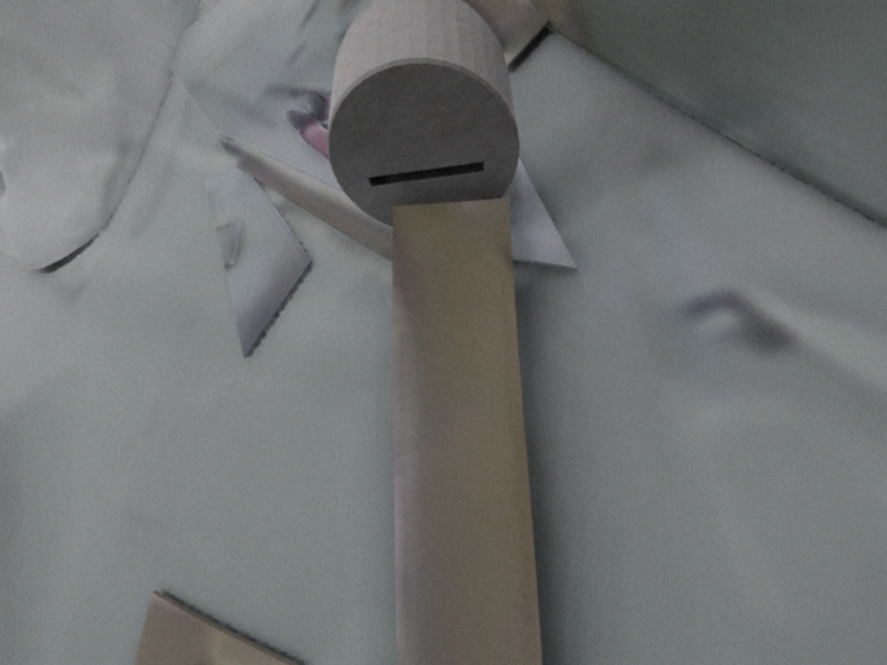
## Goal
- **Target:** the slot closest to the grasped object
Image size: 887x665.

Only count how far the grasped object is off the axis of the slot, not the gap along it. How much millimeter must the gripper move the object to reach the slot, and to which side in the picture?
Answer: 5.7 mm to the left
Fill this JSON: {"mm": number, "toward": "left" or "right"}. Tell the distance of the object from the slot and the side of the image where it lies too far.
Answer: {"mm": 5.7, "toward": "right"}
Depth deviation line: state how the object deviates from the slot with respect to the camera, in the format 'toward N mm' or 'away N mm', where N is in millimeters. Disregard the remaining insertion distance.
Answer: toward 1.1 mm
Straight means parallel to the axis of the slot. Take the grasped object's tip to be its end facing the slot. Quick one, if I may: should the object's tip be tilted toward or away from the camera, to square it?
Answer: Away
